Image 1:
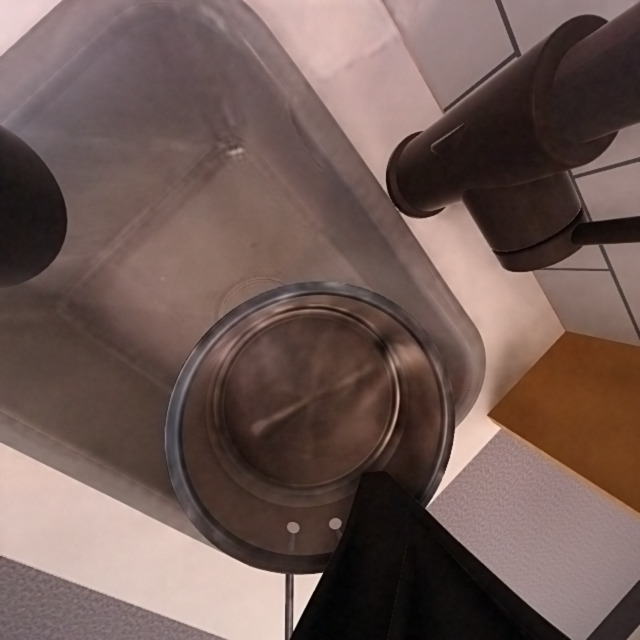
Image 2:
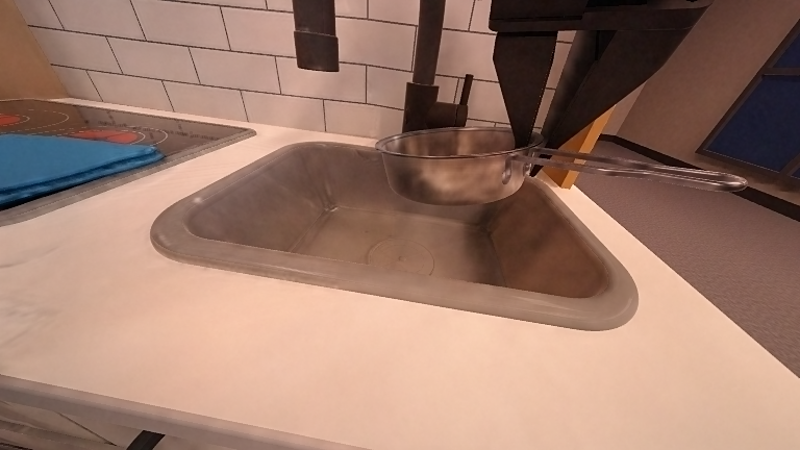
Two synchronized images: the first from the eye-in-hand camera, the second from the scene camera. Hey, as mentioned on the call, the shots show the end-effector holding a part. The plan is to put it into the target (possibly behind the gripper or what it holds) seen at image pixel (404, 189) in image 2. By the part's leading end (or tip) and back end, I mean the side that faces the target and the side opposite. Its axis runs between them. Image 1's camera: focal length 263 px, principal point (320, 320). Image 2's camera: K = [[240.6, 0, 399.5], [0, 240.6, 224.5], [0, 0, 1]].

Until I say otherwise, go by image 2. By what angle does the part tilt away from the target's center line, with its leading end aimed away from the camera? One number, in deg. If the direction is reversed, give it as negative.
-4

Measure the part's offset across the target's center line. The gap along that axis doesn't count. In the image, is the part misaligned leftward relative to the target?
No

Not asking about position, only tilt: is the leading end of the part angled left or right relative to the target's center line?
right
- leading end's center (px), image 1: (311, 400)
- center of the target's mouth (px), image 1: (256, 349)
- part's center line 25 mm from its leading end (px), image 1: (321, 423)
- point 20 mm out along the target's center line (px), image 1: (257, 365)
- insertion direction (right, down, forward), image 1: [-0.25, -0.20, 0.95]
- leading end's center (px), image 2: (452, 182)
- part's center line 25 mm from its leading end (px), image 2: (453, 145)
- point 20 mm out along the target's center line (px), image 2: (407, 162)
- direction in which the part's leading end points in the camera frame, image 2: [0.08, 0.88, 0.47]
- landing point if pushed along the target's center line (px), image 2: (449, 195)
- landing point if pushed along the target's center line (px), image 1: (307, 390)

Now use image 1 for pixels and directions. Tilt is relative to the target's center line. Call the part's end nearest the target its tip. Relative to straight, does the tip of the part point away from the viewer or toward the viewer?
away

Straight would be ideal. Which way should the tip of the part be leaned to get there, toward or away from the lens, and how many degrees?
Toward the lens, 11°
